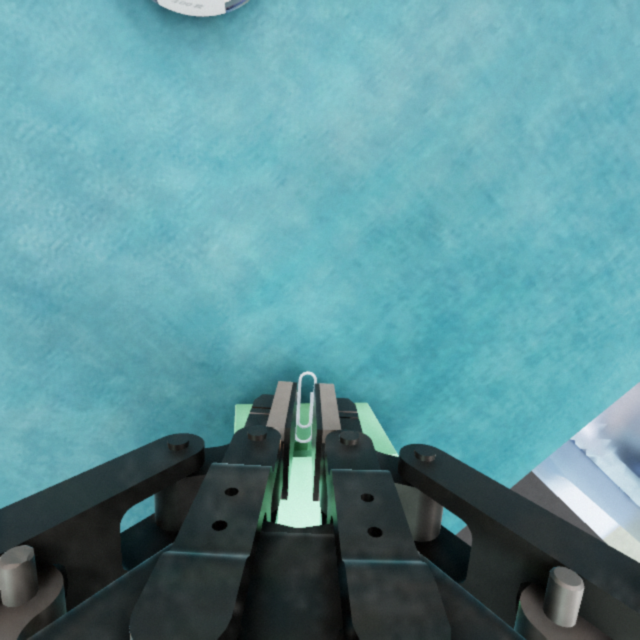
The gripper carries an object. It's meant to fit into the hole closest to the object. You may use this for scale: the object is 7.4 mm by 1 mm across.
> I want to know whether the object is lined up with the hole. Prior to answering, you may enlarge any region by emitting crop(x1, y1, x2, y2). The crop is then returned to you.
crop(260, 360, 380, 480)
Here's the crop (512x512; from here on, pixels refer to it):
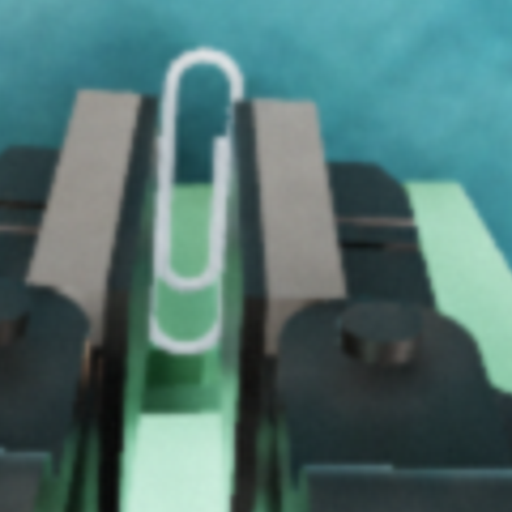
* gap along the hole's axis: 0.6 mm
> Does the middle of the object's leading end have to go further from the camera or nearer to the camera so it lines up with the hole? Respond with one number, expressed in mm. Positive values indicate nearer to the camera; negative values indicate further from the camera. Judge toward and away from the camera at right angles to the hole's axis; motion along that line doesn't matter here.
1.6
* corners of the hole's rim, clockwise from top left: (72,351), (213,347), (223,384), (77,389)
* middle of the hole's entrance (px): (147,367)
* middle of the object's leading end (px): (184,353)
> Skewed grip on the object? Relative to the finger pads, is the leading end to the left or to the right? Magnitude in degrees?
0 degrees
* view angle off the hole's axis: 59 degrees
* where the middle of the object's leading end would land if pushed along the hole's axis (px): (183,359)
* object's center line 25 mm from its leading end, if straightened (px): (201,82)
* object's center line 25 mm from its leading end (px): (198,83)
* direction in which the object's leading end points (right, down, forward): [-0.06, 0.96, 0.27]
